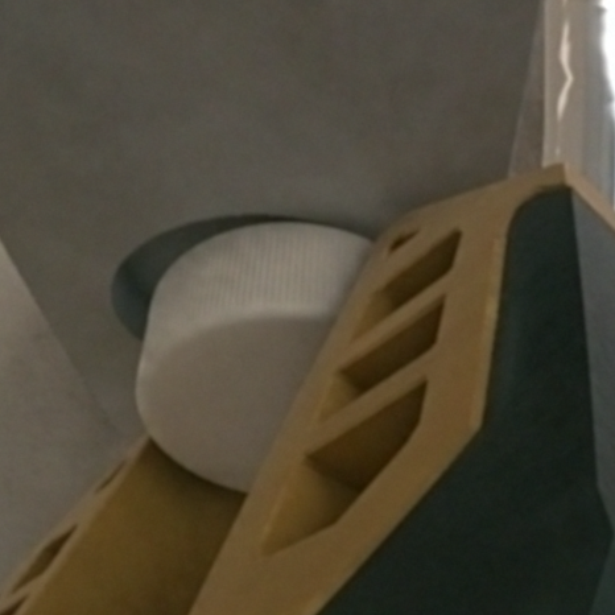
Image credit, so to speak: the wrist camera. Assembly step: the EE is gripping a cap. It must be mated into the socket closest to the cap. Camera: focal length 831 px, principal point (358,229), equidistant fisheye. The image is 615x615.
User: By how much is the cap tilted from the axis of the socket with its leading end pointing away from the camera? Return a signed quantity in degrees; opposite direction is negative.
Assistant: +13

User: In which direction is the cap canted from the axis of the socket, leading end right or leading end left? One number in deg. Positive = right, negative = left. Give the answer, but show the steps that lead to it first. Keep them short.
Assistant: Leading end at (293,333)
10 mm back along its center line: (289,395)
If it were straight, that would be at (297,406)
The difference has a component of 7.2 px left
At about 8.49 px/mm, that's 7.2 / 8.49 = 0.8 mm
Its back end leans asin(0.8 / 10) = 5° that way, so its leading end points right
Answer: +5
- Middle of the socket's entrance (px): (253,303)
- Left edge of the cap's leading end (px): (151,328)
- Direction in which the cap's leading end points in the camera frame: [-0.01, -0.63, 0.77]
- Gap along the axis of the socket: 4.4 mm
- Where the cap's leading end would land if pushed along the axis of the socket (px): (291,303)
